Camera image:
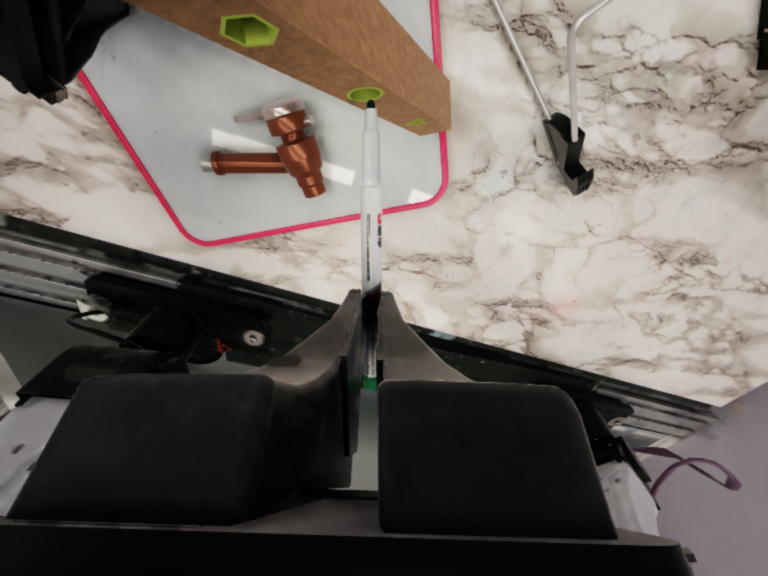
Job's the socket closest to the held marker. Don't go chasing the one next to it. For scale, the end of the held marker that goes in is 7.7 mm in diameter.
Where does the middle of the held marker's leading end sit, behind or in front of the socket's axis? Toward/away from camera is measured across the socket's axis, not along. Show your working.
Leading end at (370, 99), socket at (365, 94)
Gap along the axis ≈ 4.6 mm
Pushed straight in, it lands at (369, 87)
Its miss has a component of 6.8 px toward the viewer
Scale that way ≈ 0.93 px/mm
Offset = 6.8 / 0.93 = 7.3 mm
Final answer: In front
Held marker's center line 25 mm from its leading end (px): (371, 163)
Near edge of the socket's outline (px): (364, 88)
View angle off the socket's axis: 71°
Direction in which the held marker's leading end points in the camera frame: [0.01, -0.97, -0.24]
